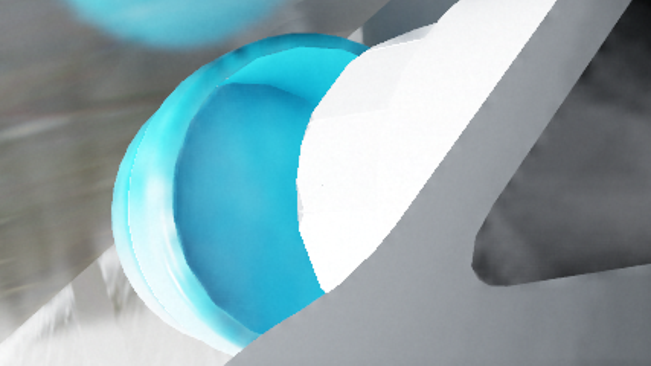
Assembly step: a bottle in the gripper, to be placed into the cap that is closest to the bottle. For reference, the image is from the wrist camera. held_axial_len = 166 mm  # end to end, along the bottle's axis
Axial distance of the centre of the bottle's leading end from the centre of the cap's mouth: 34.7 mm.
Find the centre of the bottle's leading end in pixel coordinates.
[447, 187]
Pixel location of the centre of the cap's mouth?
[319, 193]
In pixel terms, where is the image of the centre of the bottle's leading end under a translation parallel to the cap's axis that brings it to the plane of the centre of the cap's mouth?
[312, 214]
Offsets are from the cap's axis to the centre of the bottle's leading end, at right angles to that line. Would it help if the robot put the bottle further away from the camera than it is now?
Yes
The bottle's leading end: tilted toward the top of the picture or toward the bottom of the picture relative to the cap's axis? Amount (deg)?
3° up
